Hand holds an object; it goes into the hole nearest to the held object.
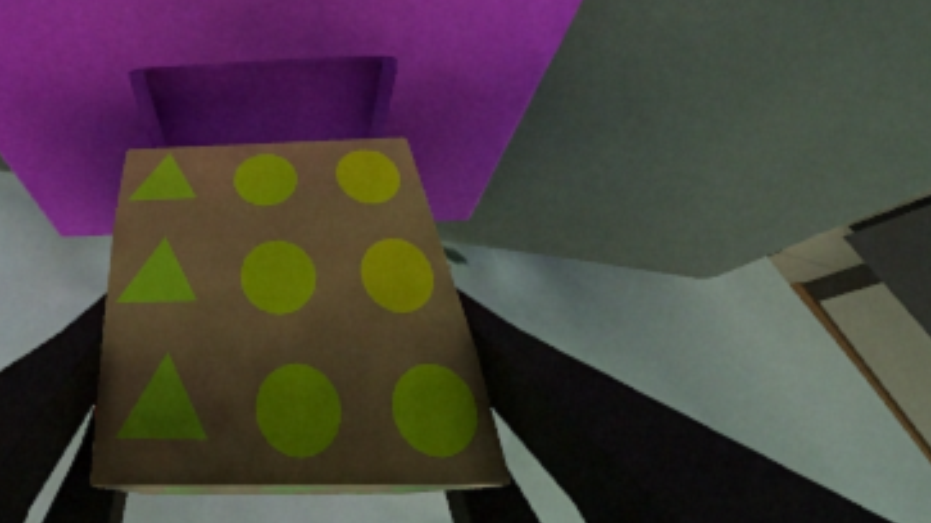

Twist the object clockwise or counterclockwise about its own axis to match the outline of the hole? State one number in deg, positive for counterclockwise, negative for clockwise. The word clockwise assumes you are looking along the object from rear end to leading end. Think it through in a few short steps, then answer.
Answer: Across its leading end, its midline runs from (156, 213) to (387, 204)
Matched to the hole, that would run from (156, 213) to (387, 204)
So it's rolled about 0°
So: 0
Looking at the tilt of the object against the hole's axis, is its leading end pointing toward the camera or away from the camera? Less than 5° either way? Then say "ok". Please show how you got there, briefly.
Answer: If it were straight, the object would be seen about 59° from end-on
It's seen about 62° from end-on
Its rear end leans 62 - 59 = 3° away from the camera, so its leading end points toward the camera
So: ok
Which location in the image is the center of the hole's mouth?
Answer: (266, 146)
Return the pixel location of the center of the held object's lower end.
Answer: (270, 208)
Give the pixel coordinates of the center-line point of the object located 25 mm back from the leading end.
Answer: (274, 313)
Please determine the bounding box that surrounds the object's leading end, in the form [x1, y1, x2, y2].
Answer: [126, 135, 409, 257]
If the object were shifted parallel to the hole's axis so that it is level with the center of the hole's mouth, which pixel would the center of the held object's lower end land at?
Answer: (267, 145)
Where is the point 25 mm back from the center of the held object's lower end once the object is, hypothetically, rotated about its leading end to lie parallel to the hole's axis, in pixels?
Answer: (274, 310)
